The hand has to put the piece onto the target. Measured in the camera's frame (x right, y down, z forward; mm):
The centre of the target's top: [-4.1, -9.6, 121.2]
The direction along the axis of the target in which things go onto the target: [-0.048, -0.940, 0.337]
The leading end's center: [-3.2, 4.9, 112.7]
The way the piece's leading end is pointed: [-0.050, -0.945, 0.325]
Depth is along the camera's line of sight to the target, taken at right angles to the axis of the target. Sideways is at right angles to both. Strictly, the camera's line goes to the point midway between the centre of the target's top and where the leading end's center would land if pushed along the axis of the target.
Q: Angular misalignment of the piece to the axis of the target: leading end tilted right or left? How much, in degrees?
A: 0°
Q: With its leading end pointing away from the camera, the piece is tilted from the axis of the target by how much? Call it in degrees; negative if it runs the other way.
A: -1
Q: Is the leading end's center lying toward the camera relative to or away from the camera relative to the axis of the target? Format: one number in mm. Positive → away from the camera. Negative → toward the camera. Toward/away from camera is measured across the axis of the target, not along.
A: -3.1
